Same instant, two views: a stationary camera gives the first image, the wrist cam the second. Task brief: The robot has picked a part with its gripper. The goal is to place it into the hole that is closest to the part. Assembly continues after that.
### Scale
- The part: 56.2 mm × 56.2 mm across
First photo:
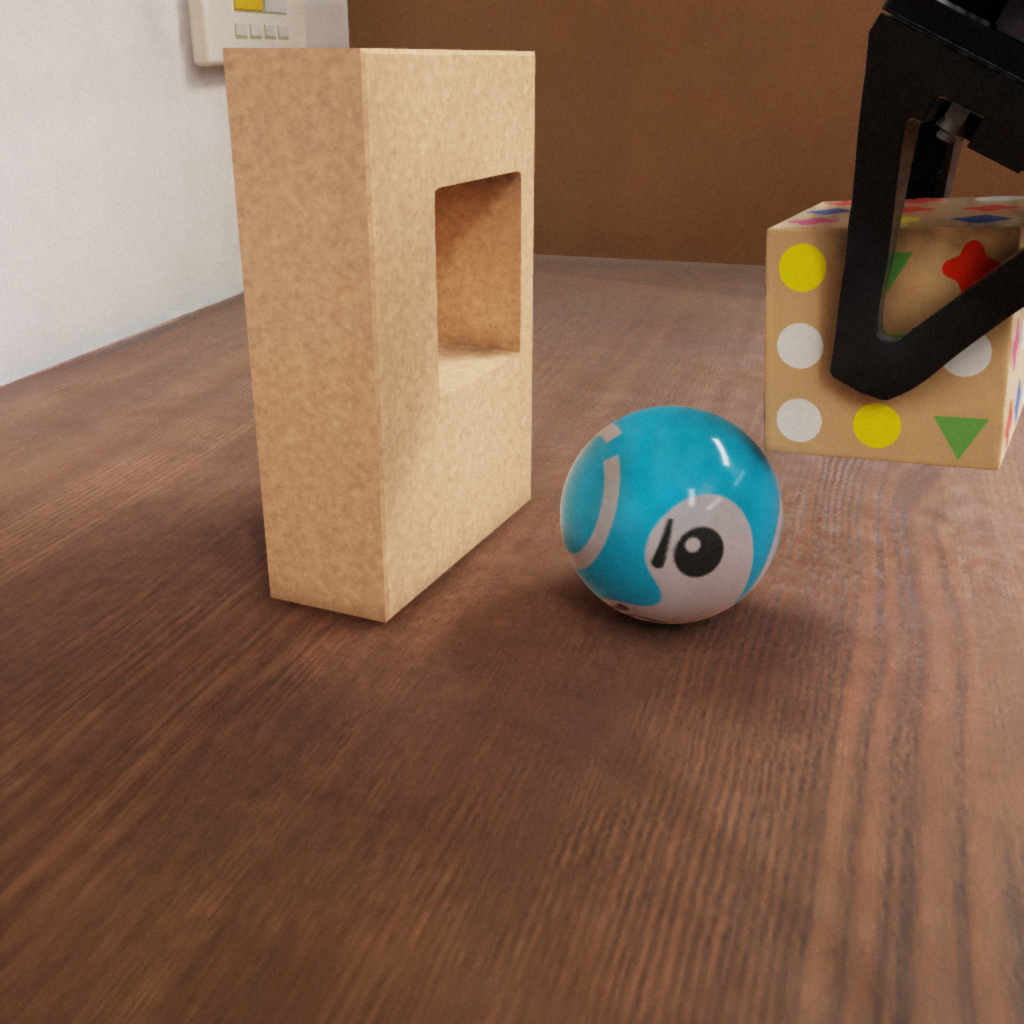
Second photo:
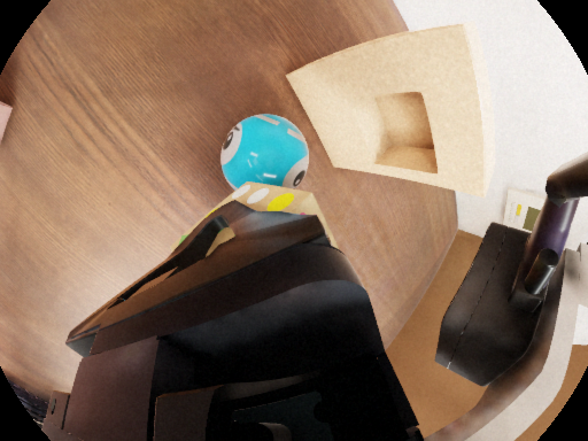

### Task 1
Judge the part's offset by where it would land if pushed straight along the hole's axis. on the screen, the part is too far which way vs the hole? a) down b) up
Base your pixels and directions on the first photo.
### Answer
a

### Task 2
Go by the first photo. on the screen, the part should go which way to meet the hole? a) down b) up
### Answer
b

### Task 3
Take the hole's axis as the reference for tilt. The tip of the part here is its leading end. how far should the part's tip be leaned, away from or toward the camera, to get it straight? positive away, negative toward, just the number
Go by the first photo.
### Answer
-5°

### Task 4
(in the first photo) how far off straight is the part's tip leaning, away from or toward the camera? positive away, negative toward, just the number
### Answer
+5°

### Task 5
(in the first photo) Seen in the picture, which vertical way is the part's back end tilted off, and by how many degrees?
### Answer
Up, 4°

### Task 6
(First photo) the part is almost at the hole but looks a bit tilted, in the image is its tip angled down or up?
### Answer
its tip is angled down.

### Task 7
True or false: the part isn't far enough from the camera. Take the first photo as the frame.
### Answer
False
